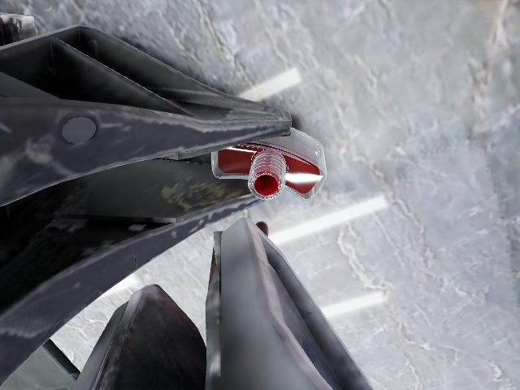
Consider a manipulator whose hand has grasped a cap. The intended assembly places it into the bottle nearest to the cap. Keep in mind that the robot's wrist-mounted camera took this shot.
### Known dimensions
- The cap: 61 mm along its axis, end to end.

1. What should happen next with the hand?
Swing the cap's back end 5° left, pivoting on its leading end. Shift the cap 2 mm towards the camera. Then push it straight in.
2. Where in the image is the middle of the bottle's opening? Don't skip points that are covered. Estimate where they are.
(266, 185)
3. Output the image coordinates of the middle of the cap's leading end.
(261, 226)
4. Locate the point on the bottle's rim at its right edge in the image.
(277, 187)
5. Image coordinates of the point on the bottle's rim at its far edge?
(264, 195)
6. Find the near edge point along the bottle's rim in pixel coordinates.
(267, 174)
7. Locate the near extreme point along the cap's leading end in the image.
(262, 219)
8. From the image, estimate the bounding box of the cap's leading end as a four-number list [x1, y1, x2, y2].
[253, 219, 268, 232]
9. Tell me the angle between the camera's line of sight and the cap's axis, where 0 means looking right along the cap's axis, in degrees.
32°
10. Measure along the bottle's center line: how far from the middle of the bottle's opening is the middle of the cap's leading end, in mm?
20 mm
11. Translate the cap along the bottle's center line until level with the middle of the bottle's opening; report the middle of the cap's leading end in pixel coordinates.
(265, 191)
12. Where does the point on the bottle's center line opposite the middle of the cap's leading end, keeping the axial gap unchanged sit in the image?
(261, 219)
